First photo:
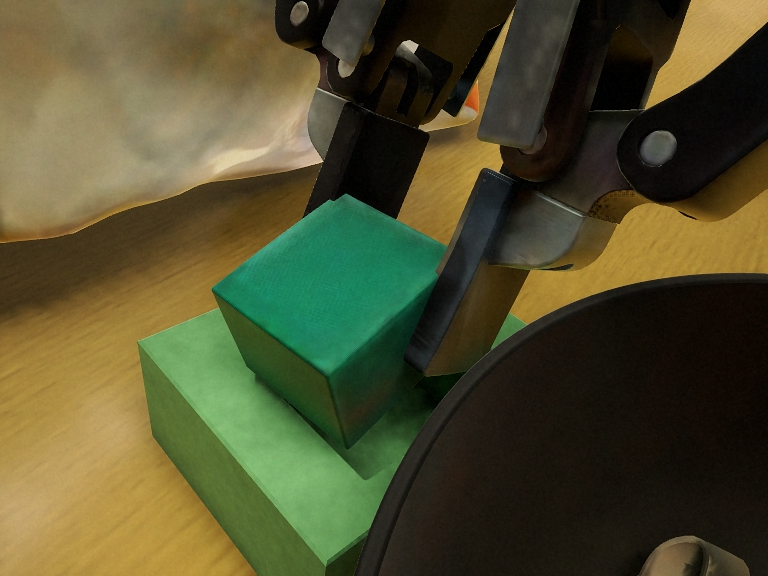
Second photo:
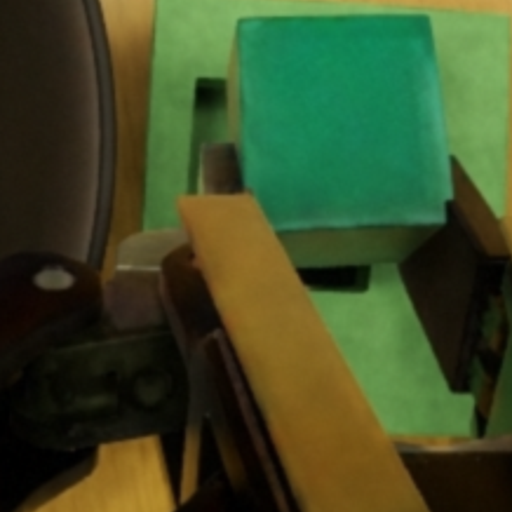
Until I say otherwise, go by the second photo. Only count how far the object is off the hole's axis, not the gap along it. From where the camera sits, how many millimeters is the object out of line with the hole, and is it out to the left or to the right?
5.6 mm, to the right

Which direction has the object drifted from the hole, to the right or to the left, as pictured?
It has drifted to the right.

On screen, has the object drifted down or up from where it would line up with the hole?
Up

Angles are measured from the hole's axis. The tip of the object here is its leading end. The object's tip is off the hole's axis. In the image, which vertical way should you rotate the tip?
Up

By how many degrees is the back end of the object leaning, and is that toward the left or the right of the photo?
2°, toward the right.

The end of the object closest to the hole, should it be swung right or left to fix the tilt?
It should be swung right.

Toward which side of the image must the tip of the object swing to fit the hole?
Right

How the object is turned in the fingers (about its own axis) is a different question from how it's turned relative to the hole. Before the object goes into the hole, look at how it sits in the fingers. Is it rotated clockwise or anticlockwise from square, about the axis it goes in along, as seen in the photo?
It's rotated anticlockwise from square.

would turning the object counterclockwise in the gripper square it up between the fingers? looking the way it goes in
no

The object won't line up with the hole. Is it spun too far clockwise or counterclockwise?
It's spun 5° too far counterclockwise.

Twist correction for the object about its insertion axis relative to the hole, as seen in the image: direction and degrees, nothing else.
clockwise 5°
